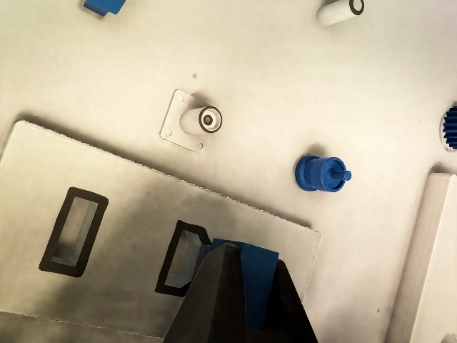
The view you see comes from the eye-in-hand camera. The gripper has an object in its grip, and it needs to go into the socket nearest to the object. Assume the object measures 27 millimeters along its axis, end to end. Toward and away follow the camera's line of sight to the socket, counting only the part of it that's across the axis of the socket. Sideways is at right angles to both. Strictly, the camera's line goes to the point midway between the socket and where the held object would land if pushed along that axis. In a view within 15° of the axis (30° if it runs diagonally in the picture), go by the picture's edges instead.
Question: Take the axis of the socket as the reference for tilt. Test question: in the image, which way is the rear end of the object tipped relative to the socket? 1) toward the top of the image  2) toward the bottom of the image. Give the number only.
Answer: 1

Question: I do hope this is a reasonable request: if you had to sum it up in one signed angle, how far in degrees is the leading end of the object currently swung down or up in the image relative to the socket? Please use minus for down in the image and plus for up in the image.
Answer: -5°

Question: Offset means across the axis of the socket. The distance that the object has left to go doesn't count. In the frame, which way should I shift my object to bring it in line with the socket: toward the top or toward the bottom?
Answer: top

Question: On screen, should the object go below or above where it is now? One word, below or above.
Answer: above

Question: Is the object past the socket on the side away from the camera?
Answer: Yes

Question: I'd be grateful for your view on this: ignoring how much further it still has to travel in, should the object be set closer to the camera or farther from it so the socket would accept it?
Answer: closer

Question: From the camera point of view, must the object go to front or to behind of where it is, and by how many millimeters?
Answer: To front, 2.9 mm
